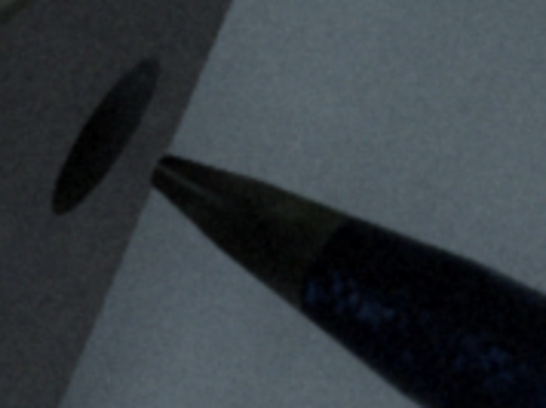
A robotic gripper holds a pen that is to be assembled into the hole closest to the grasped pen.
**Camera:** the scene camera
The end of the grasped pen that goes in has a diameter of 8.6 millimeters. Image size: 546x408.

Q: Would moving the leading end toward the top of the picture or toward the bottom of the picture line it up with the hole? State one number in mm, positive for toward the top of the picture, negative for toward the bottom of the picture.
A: -0.1

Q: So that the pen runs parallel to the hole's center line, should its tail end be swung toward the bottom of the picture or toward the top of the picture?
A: down

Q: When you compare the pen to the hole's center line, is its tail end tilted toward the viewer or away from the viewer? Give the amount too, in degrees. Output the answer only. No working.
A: 8° toward

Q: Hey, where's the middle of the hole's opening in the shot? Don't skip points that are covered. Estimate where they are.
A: (105, 136)

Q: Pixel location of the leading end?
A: (161, 169)

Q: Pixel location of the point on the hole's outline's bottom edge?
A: (55, 214)

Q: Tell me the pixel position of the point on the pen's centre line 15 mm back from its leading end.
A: (341, 272)

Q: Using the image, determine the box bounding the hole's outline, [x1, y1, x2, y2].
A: [51, 56, 159, 214]

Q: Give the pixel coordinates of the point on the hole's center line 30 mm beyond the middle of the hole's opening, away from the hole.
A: (469, 368)

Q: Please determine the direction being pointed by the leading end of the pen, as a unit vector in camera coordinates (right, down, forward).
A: [-0.81, -0.47, 0.35]

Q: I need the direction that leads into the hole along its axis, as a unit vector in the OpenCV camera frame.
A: [-0.82, -0.53, 0.22]

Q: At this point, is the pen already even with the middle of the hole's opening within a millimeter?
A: no

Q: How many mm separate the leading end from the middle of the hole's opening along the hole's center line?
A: 4.5 mm

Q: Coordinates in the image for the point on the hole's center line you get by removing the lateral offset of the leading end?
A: (159, 170)

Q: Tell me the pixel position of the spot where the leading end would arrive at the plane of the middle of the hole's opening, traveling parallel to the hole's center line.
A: (107, 135)
